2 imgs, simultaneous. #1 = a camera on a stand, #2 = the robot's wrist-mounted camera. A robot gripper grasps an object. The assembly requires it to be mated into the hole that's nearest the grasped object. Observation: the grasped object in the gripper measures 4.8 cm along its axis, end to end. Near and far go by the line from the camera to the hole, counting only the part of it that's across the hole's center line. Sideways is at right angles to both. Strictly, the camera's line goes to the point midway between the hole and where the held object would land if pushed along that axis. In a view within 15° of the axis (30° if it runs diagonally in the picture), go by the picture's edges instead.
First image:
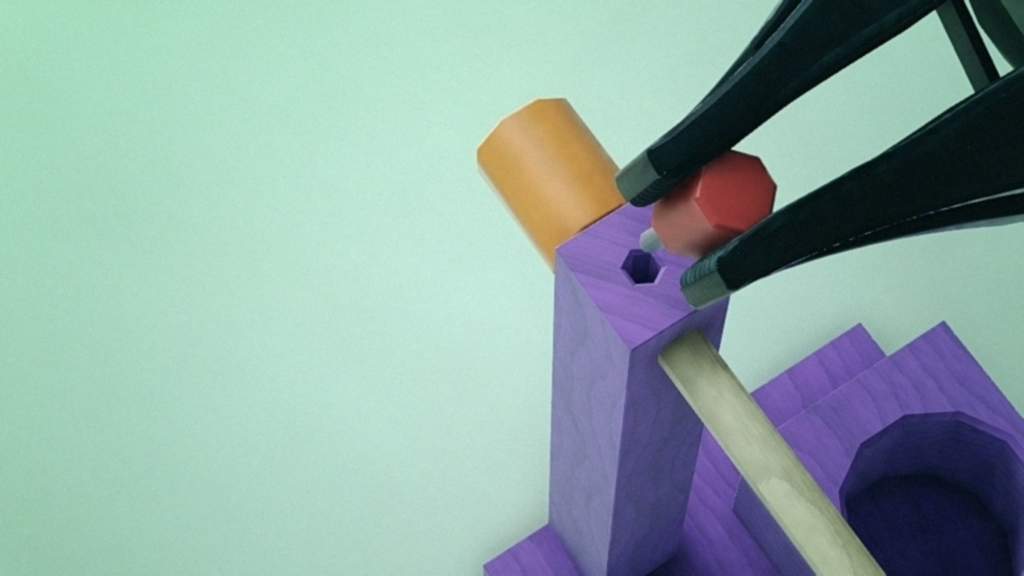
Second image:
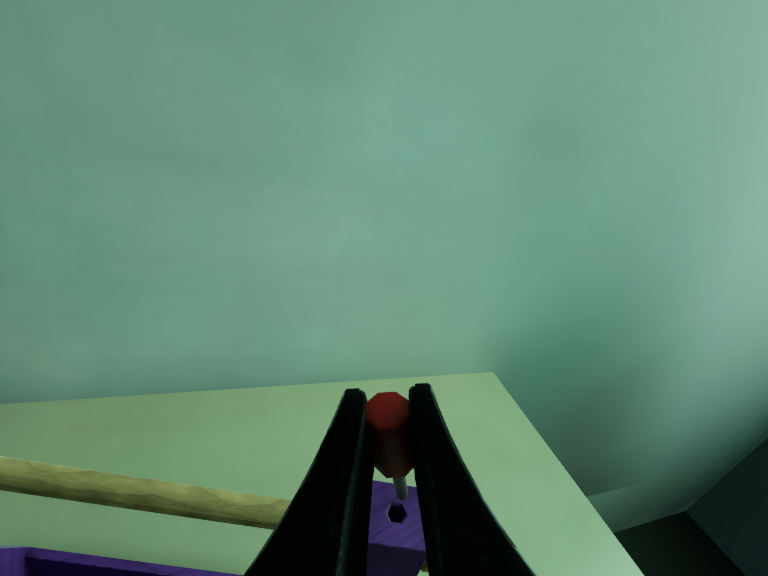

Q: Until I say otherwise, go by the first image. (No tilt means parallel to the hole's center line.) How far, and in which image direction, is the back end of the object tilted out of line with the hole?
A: 15.8° to the right

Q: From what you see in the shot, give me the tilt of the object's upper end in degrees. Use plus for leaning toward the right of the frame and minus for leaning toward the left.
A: 15.8°

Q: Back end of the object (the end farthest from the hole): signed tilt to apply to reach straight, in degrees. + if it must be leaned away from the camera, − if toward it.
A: 12.1°

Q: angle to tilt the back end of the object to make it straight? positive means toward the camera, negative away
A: -12.1°
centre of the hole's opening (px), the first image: [643, 267]
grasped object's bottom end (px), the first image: [645, 244]
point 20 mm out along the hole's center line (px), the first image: [648, 220]
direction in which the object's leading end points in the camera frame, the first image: [-0.24, 0.15, 0.96]
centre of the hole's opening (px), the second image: [395, 512]
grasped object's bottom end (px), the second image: [402, 498]
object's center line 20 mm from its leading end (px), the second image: [396, 465]
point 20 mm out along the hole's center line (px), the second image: [410, 479]
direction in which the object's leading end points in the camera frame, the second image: [0.12, 0.83, 0.55]
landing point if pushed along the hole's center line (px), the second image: [396, 513]
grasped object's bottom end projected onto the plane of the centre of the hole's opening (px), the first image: [643, 266]
